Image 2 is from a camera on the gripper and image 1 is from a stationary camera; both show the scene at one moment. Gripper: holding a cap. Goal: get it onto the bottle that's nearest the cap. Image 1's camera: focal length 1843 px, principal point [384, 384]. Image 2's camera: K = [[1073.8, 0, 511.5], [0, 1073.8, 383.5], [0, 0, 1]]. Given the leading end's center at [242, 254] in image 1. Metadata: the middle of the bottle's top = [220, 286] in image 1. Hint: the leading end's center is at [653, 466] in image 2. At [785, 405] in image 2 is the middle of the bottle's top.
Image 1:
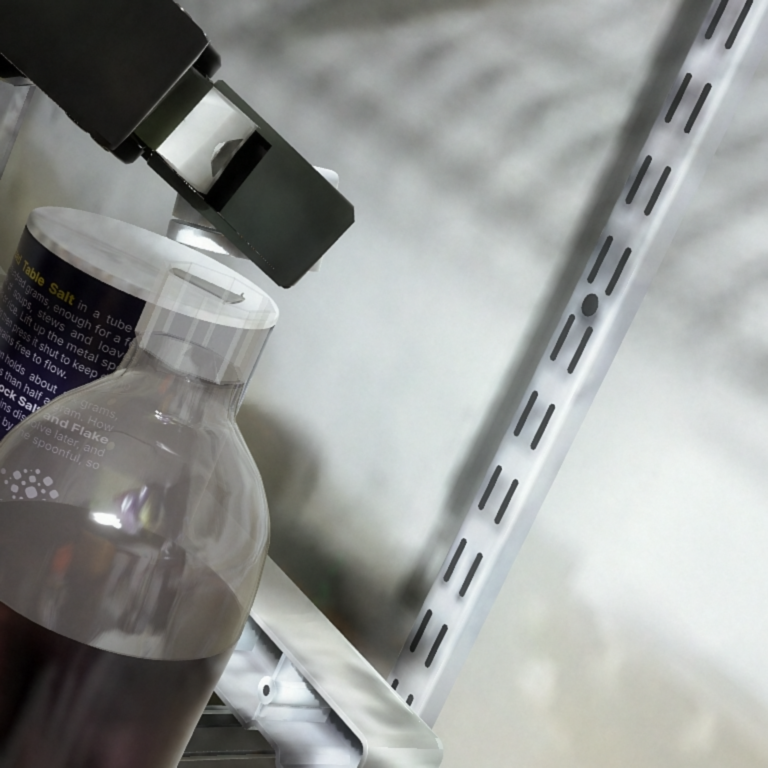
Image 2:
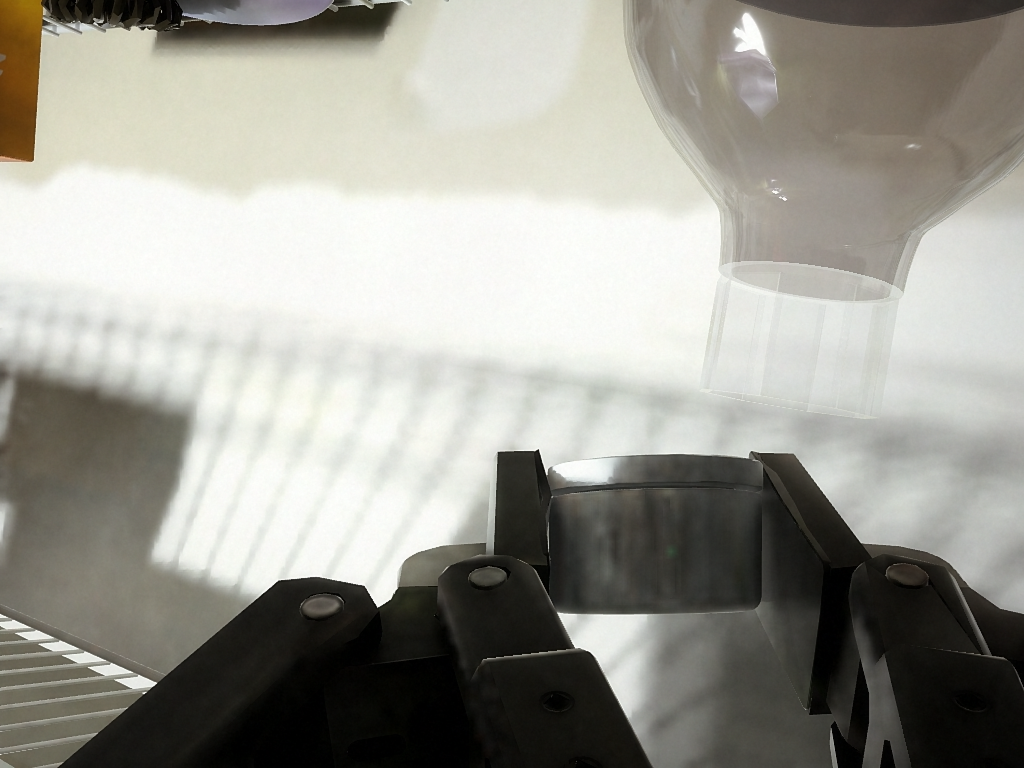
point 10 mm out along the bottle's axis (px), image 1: [237, 243]
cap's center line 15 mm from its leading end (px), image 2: [657, 571]
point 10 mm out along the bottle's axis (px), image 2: [773, 472]
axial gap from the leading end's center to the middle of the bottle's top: 12.3 mm
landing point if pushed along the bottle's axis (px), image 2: [668, 383]
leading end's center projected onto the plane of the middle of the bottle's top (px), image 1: [220, 308]
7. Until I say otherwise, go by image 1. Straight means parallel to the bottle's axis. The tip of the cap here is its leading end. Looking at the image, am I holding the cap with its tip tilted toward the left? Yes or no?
No
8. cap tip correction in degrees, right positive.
-10.3
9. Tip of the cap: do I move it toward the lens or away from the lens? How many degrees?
Away from the lens, 10.1°
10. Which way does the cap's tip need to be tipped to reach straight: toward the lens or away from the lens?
Away from the lens, by 10.1°.
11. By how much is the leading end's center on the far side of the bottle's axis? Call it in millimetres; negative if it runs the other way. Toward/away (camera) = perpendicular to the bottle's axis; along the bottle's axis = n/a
-17.3
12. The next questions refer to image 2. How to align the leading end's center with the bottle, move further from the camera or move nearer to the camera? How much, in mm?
further, 3.7 mm
